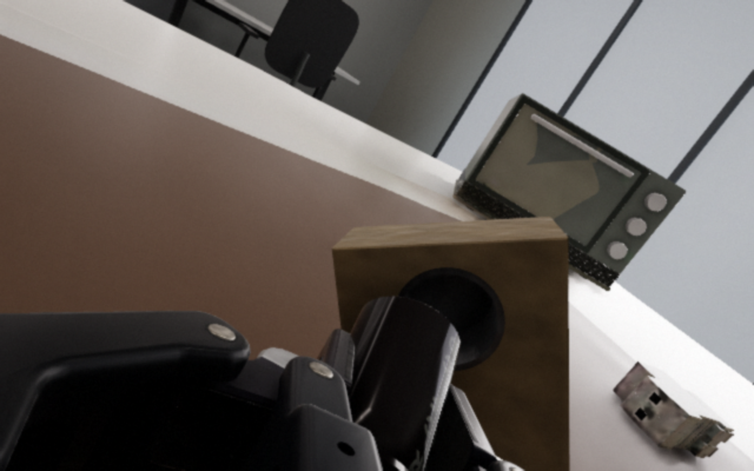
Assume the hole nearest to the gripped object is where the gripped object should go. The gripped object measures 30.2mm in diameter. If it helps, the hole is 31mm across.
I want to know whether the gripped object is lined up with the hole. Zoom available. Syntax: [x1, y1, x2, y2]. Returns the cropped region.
[300, 200, 570, 470]
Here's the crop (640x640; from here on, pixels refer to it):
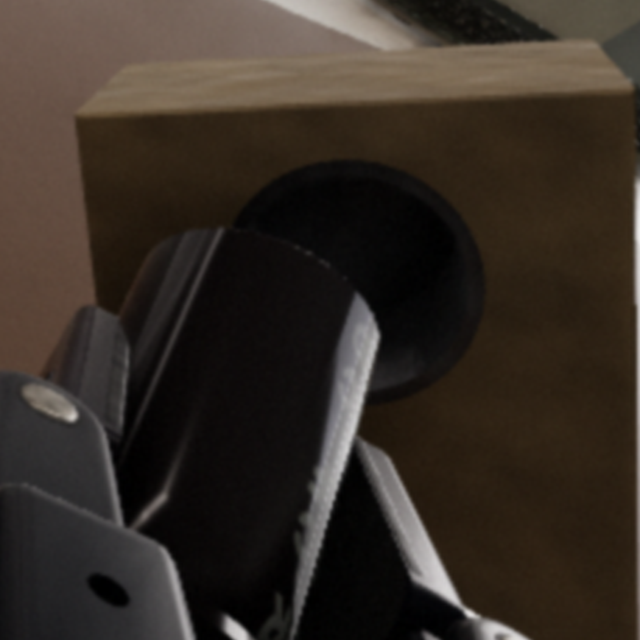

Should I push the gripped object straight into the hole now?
No. Tilt the gripped object's rear end 7° right and 28° towards the camera, pivoting on its leading end. Move the gripped object 0.0107 m right and 0.0011 m away from the camera. Then push it straight in.
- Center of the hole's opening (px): (349, 286)
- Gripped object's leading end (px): (258, 309)
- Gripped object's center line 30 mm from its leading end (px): (174, 532)
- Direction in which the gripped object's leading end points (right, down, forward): [0.34, -0.63, 0.70]
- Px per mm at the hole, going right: 7.6
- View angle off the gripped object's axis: 54°
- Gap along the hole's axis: 0.0150 m
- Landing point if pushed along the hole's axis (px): (271, 262)
